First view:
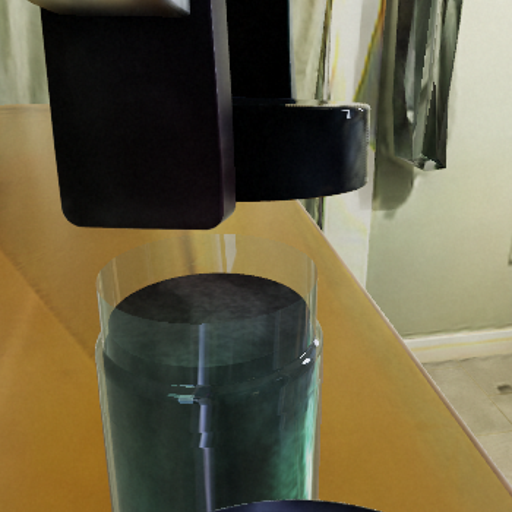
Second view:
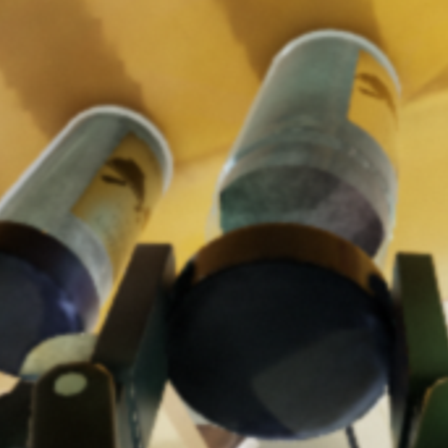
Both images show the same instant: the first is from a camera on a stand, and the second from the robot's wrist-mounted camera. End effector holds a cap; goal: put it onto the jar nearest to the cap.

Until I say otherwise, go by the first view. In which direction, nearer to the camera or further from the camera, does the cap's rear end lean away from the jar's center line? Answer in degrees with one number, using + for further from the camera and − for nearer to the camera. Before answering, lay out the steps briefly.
If it were straight, the cap would be seen about 74° from end-on
It's seen about 81° from end-on
Its rear end leans 81 - 74 = 7° further from the camera, so its leading end points nearer to the camera
Answer: 7
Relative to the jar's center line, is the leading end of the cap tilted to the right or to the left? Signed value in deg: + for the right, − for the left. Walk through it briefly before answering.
Leading end at x=236, y=178
10 mm back along its center line: x=236, y=118
If it were straight, that would be at x=235, y=119
The difference has a component of 0.9 px to the right
At about 6.09 px/mm, that's 0.9 / 6.09 = 0.1 mm
Its rear end leans asin(0.1 / 10) = 1° that way, so its leading end points to the left
Answer: -1
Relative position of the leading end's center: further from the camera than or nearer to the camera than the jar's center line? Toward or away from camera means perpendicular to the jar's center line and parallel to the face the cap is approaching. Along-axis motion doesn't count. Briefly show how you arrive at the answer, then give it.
The first view: leading end at x=236, y=178, jar at x=211, y=312
The second view: leading end at x=281, y=318, jar at x=300, y=225
Let g be the gap along the axis, d the offset away from the first view's camera, and s the offset to the right in the first view
s ≈ 5.0 mm
In the first view it looks 22.5 mm out along the axis: 0.89 g + 0.46 d - 0.01 s = 22.5
In the second view it looks 0.9 mm across the axis (right is positive): 0.89 d + 0.46 s = 0.9
Solving: g = 26.2 mm, d = -1.6 mm
Answer: Nearer
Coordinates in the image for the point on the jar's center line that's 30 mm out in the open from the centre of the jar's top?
x=205, y=154
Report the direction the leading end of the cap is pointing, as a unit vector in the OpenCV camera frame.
[-0.03, 0.97, 0.23]
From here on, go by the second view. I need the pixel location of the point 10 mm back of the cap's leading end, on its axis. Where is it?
x=279, y=351
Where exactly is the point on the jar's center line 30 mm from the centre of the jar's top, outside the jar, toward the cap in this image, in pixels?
x=278, y=309
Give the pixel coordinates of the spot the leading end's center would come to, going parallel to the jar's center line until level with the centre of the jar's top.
x=299, y=245
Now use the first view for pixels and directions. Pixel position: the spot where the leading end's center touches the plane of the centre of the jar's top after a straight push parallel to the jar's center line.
x=239, y=315
